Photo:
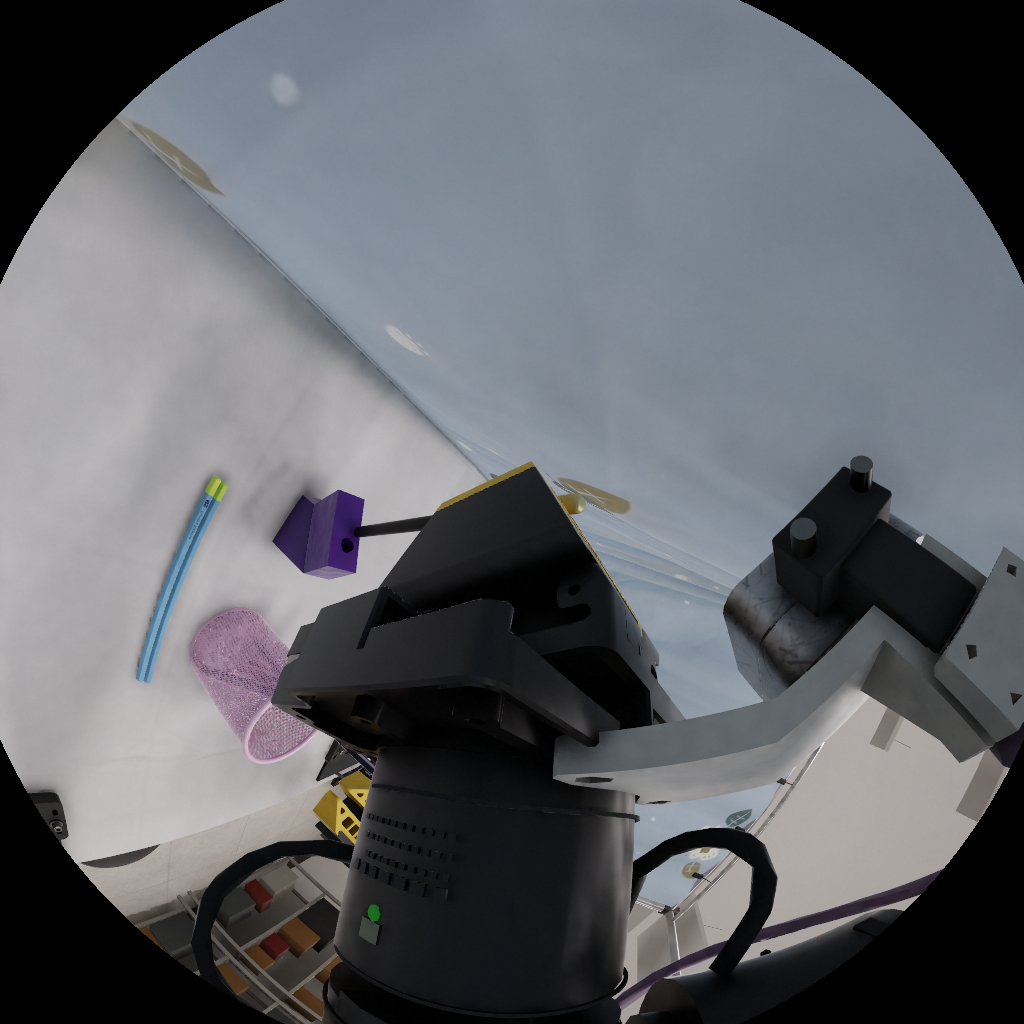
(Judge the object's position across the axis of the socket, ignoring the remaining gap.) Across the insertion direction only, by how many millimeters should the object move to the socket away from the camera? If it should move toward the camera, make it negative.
-9.6 mm
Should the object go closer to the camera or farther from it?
Closer
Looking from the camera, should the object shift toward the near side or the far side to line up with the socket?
Near side
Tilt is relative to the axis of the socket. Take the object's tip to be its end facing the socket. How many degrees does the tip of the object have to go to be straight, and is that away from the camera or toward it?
9.6°, toward the camera
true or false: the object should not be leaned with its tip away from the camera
true
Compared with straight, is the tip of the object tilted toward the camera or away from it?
The tip is tilted 9.6° away from the camera.
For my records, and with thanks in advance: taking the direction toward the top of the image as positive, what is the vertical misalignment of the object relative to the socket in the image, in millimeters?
+5.5 mm
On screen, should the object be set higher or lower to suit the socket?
lower
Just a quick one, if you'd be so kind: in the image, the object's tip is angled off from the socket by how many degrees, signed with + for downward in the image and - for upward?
-6.0°
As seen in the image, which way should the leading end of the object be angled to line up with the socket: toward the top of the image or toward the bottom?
bottom
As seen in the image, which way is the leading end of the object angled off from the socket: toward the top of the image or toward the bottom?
top
